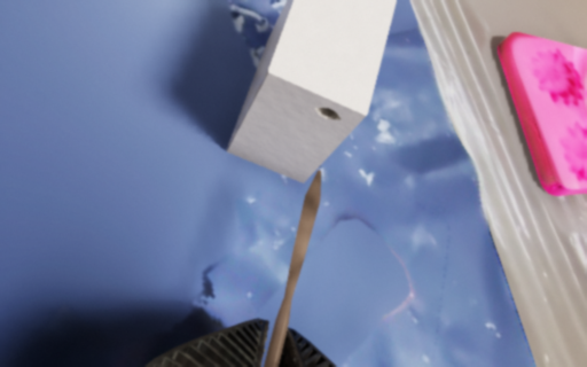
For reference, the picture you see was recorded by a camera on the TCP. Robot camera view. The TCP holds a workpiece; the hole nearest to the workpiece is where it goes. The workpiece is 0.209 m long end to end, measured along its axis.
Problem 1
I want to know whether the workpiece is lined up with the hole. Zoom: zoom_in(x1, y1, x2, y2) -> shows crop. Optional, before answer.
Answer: zoom_in(230, 70, 410, 250)
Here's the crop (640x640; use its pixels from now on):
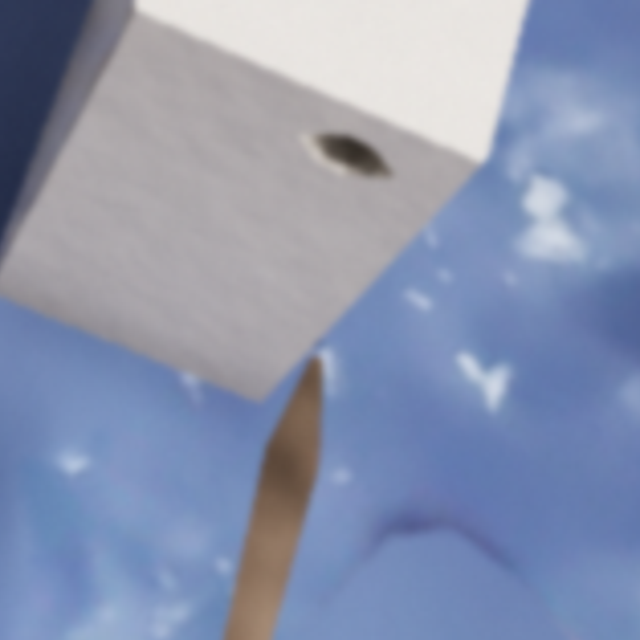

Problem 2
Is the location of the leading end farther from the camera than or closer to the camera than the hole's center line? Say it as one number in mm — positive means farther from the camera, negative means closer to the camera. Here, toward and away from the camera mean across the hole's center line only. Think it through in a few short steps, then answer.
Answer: Leading end at x=316, y=358, hole at x=346, y=156
Gap along the axis ≈ 13.1 mm
Pushed straight in, it lands at x=350, y=239
Its miss has a component of 78.9 px farther from the camera
Scale that way ≈ 6.04 px/mm
Offset = 78.9 / 6.04 = 13.1 mm
Answer: 13.1

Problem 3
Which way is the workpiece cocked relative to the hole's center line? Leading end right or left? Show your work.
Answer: Leading end at x=316, y=358
20 mm back along its center line: x=268, y=556
If it were straight, that would be at x=260, y=555
The difference has a component of 8.1 px right
At about 11.65 px/mm, that's 8.1 / 11.65 = 0.7 mm
Its tail end leans asin(0.7 / 20) = 2° that way, so its leading end points left
Answer: left

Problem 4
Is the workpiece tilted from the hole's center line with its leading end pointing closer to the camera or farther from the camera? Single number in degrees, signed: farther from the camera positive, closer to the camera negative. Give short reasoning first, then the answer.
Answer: If it were straight, the workpiece would be seen about 62° from end-on
It's seen about 61° from end-on
Its tail end leans 62 - 61 = 1° closer to the camera, so its leading end points farther from the camera
Answer: 1

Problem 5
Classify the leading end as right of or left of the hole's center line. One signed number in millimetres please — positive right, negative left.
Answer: 2.5

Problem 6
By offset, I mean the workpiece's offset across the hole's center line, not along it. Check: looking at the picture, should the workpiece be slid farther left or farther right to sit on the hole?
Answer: Farther left
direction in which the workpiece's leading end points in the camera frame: [0.23, -0.86, 0.46]
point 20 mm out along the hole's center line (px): x=289, y=349
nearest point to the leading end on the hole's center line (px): x=310, y=280
